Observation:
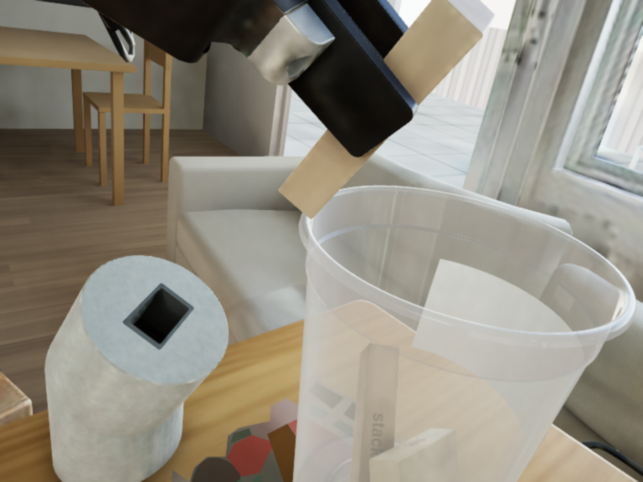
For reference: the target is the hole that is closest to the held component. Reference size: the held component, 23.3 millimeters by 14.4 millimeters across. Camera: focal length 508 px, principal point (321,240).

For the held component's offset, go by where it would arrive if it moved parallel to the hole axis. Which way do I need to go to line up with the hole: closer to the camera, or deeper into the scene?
Closer to the camera.

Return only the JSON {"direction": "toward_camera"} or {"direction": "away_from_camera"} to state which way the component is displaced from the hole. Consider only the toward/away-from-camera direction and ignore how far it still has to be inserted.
{"direction": "away_from_camera"}

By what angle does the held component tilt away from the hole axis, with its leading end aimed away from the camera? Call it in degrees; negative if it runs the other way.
+10

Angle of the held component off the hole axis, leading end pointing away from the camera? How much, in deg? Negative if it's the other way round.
+10

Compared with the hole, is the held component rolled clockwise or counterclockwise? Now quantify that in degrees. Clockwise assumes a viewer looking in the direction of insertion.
2 degrees clockwise

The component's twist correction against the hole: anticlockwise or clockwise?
The twist correction is anticlockwise.

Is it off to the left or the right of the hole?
right

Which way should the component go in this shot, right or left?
It should go left.
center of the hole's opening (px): (160,314)
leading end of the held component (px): (308,189)
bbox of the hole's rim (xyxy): [128, 287, 189, 344]
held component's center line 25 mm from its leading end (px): (350,140)
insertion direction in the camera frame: [-0.57, 0.63, 0.52]
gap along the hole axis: 83.6 mm
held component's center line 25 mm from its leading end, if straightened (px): (352,134)
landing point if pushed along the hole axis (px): (198,323)
